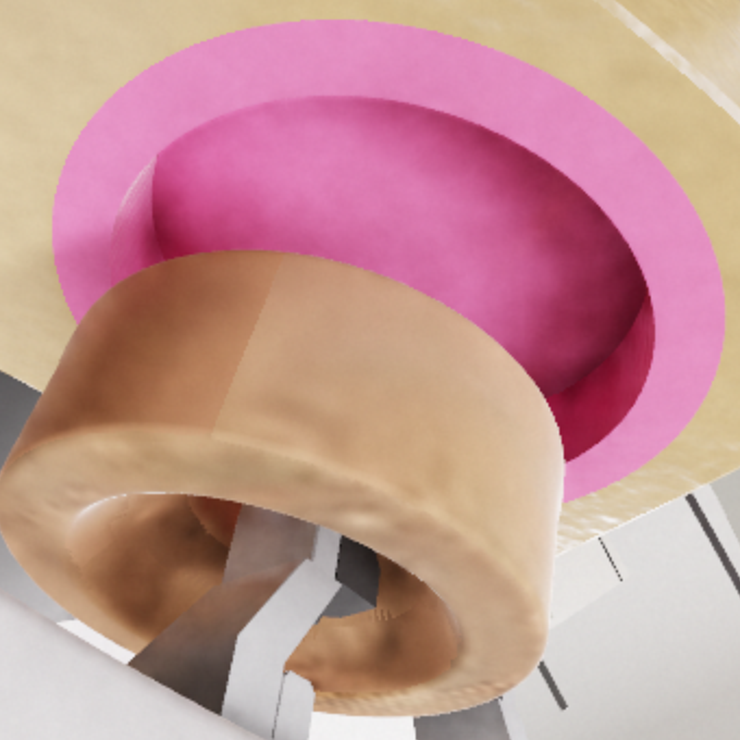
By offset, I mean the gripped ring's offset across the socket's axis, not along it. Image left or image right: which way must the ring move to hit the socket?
Image right
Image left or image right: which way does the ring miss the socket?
Image left
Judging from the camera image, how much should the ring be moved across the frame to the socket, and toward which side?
4.9 mm toward the right
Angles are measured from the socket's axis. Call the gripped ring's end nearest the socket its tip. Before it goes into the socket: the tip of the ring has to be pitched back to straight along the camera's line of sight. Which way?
Toward the lens
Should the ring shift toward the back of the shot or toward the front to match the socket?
Toward the front
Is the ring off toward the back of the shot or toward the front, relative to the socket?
Toward the back
